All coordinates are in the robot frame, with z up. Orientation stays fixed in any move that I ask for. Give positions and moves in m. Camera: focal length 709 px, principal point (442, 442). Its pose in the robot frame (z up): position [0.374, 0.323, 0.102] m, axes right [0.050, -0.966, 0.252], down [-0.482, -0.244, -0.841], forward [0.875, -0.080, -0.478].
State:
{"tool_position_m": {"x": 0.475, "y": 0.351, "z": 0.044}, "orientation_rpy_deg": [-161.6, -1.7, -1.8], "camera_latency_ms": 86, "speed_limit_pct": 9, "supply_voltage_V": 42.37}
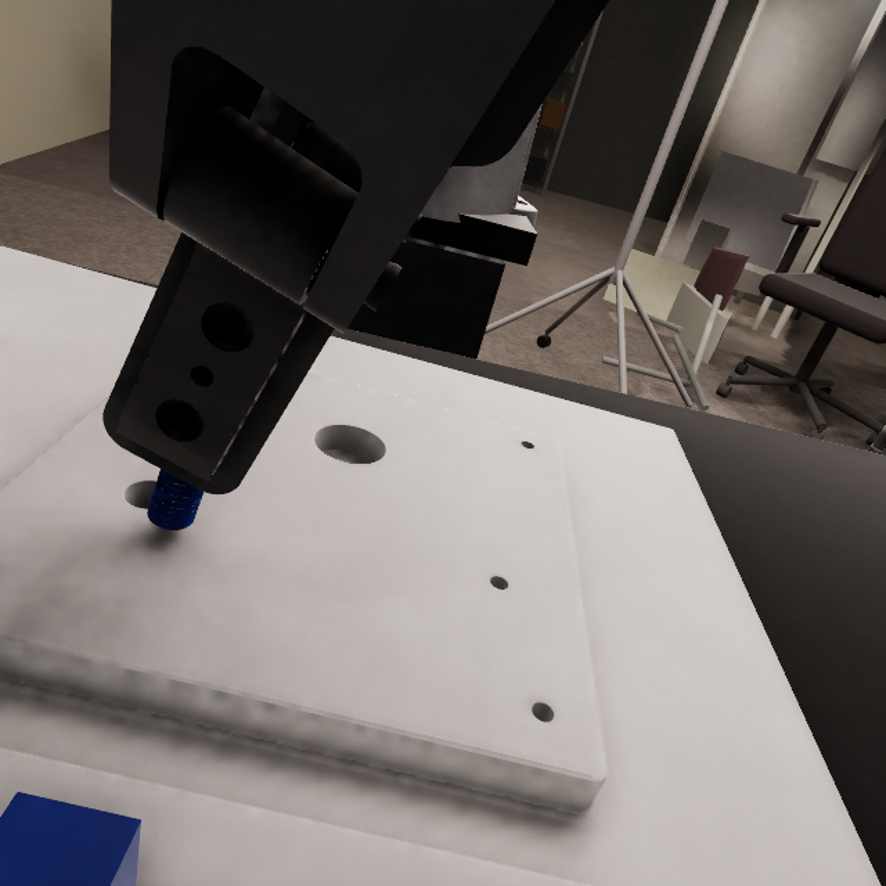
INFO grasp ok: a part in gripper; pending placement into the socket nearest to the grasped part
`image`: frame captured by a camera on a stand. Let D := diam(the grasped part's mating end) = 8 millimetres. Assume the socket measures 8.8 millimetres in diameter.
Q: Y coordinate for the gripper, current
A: 0.351 m
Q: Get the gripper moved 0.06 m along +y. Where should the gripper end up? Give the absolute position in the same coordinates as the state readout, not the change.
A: {"x": 0.475, "y": 0.411, "z": 0.044}
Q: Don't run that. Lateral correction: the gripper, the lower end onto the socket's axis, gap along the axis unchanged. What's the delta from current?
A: {"x": 0.009, "y": 0.007, "z": 0.000}
